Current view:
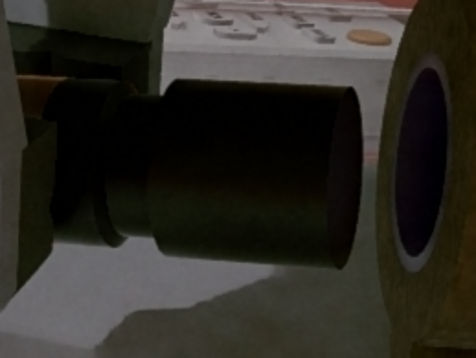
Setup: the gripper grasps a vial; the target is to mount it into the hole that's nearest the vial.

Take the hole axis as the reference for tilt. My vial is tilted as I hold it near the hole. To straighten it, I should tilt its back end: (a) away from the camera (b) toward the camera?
b
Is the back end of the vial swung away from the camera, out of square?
Yes
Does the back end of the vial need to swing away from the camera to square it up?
No
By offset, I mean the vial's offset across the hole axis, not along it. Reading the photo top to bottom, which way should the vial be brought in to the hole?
Toward the top
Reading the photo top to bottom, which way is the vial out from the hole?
Toward the bottom
